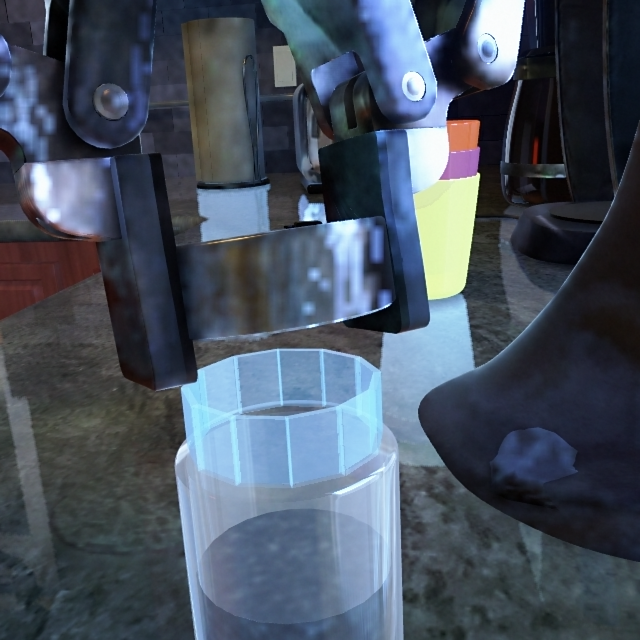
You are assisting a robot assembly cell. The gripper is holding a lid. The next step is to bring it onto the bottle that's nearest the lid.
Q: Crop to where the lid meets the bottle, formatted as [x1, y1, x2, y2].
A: [110, 180, 470, 540]
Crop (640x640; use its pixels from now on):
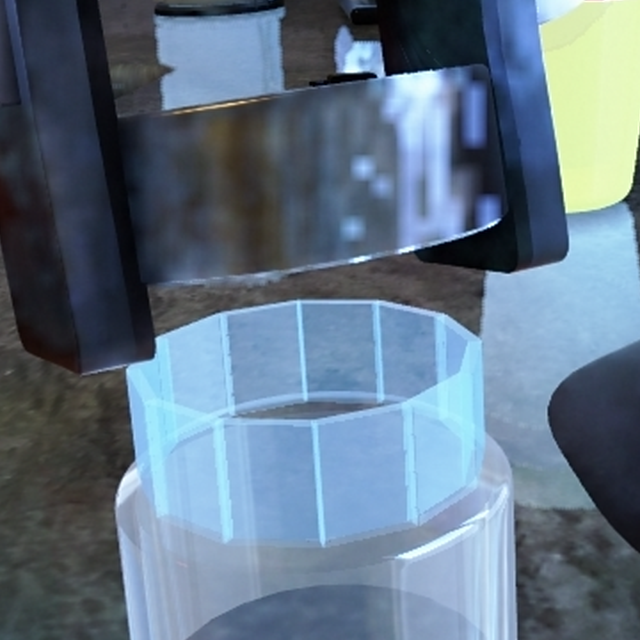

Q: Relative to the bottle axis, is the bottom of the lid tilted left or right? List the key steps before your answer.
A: Bottom at (300, 245)
10 mm back along its center line: (284, 147)
If it were straight, that would be at (293, 148)
The difference has a component of 8.3 px left
At about 9.97 px/mm, that's 8.3 / 9.97 = 0.8 mm
Its tail end leans asin(0.8 / 10) = 5° that way, so its bottom points right
Final answer: Right

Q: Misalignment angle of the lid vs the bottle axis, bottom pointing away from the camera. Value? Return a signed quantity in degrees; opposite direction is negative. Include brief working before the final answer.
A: If it were straight, the lid would be seen about 74° from end-on
It's seen about 84° from end-on
Its tail end leans 84 - 74 = 10° farther from the camera, so its bottom points closer to the camera
Final answer: -10
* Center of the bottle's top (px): (305, 354)
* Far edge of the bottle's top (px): (301, 300)
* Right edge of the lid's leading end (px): (506, 213)
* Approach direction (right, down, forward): [0.05, 0.96, 0.28]
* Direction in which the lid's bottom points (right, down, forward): [0.15, 0.98, 0.12]
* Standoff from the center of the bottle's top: 11.9 mm
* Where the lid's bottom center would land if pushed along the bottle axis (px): (307, 354)
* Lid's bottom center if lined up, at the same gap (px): (297, 245)
